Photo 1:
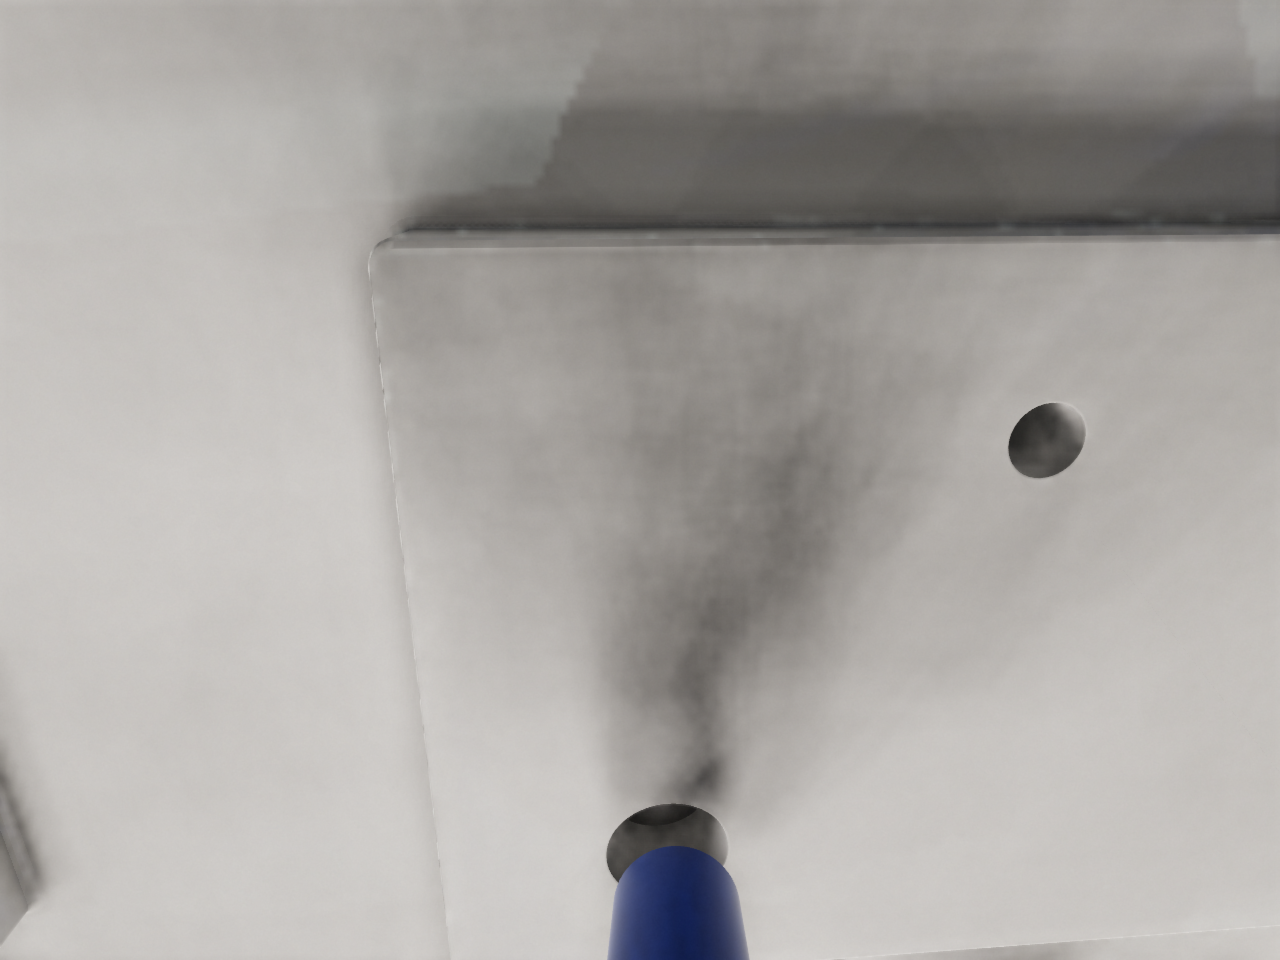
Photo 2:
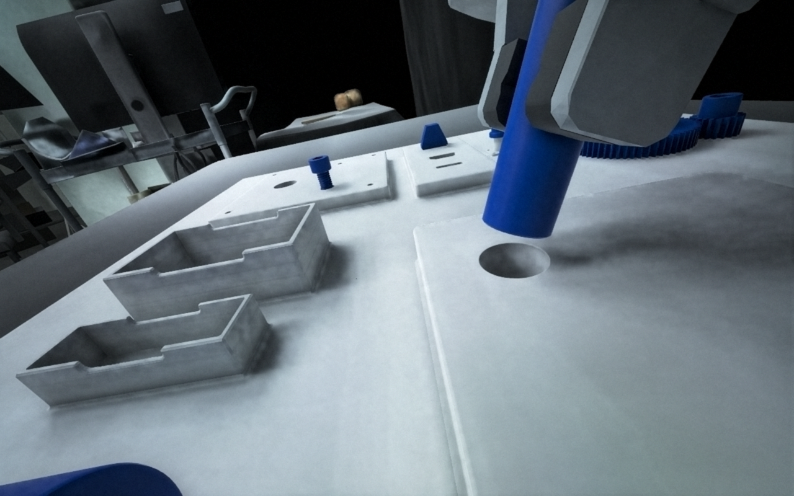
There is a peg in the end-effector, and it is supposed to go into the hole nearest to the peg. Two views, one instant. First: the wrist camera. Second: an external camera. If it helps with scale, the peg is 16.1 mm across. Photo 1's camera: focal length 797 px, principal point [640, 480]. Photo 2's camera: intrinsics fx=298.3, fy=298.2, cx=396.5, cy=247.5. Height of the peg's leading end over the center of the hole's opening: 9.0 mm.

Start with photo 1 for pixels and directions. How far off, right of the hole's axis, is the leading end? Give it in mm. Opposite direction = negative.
0.1
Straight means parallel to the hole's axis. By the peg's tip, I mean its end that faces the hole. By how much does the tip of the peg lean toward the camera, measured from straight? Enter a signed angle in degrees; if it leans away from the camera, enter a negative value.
-20°
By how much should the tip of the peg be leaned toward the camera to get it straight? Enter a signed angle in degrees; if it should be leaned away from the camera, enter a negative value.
20°
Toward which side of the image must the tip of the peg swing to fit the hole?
Left
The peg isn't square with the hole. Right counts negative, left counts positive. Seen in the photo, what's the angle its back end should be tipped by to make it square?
-4°
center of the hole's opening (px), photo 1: [667, 852]
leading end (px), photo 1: [676, 906]
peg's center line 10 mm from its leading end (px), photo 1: [678, 955]
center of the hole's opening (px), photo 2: [513, 258]
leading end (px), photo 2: [515, 227]
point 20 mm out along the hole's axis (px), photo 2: [513, 183]
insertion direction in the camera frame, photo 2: [0.18, 0.86, 0.47]
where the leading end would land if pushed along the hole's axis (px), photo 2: [514, 258]
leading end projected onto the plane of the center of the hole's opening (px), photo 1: [668, 850]
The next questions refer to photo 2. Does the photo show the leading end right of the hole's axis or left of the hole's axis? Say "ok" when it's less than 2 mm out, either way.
ok
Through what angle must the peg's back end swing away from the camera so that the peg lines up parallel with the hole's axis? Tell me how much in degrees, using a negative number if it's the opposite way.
-13
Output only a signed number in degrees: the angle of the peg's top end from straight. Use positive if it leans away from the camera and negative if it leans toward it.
13
